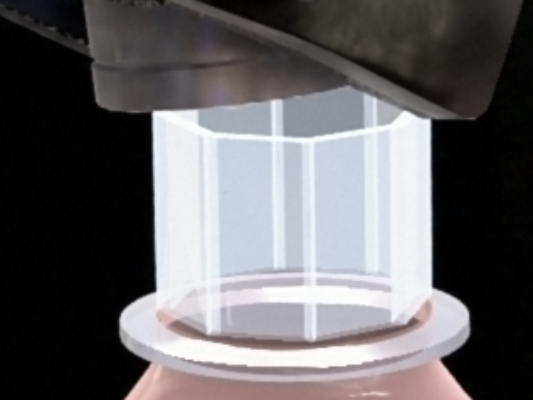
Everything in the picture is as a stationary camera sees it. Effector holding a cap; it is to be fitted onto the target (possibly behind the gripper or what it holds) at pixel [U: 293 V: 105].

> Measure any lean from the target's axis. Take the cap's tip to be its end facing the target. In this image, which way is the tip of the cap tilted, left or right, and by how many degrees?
Right, 8 degrees
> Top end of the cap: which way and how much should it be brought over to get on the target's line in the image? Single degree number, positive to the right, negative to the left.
8°
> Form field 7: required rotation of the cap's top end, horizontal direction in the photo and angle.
Right, 8°
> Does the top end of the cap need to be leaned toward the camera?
Yes
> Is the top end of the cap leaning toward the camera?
No
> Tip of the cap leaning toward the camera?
Yes
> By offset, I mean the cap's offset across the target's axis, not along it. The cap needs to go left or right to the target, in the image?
Right
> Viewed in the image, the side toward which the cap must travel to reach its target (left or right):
Right
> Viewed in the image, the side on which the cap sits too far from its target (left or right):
Left
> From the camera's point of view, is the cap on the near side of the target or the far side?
The near side.
